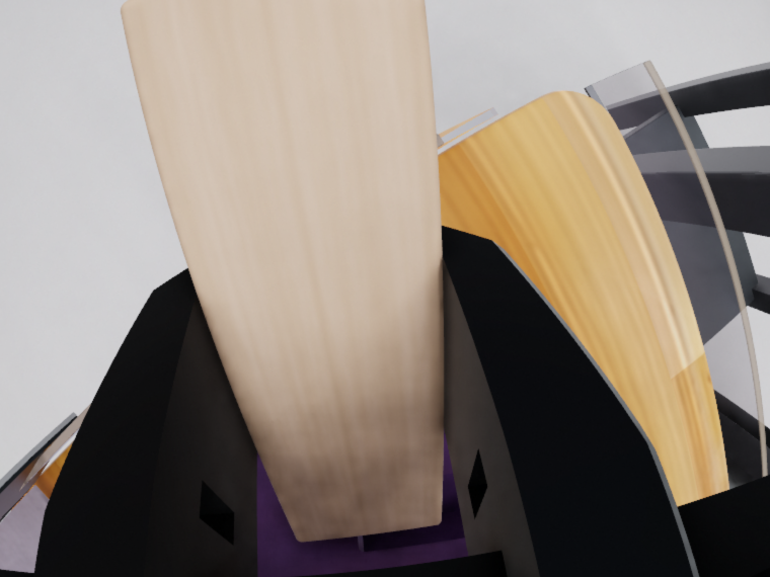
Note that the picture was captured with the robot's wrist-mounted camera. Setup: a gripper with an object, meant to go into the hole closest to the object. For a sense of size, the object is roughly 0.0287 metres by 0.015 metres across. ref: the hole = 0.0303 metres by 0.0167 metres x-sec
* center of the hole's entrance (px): (427, 508)
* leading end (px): (366, 505)
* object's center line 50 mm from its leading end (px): (323, 283)
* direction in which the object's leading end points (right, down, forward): [0.11, 0.75, 0.65]
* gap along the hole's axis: 0.003 m
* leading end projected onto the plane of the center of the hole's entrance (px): (367, 514)

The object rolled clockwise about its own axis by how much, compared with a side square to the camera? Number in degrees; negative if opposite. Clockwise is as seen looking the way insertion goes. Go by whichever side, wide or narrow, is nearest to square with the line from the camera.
4.7

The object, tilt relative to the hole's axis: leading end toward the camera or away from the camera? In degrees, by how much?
toward, 0.3 deg

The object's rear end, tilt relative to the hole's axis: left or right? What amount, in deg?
left, 0.6 deg

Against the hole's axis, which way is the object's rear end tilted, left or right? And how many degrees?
left, 0.6 deg

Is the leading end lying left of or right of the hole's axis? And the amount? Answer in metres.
left, 0.013 m

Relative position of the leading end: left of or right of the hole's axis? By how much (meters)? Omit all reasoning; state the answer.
left, 0.013 m
